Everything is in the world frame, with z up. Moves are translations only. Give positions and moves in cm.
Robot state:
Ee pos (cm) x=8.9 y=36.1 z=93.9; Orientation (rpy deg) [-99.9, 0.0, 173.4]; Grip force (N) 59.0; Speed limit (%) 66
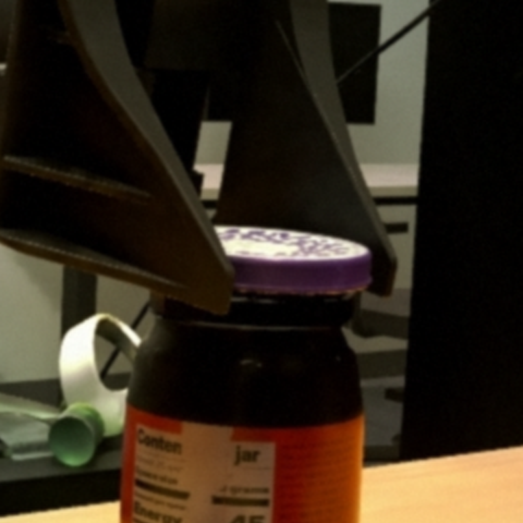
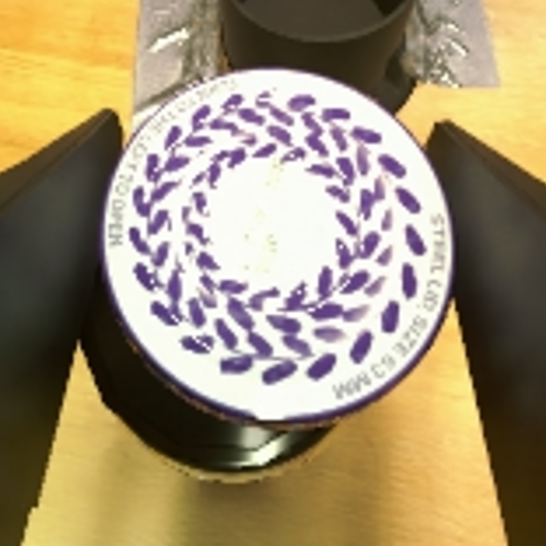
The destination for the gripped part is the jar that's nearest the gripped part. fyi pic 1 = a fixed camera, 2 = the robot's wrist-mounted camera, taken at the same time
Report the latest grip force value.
59.0 N
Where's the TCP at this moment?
x=8.9 y=36.1 z=93.9
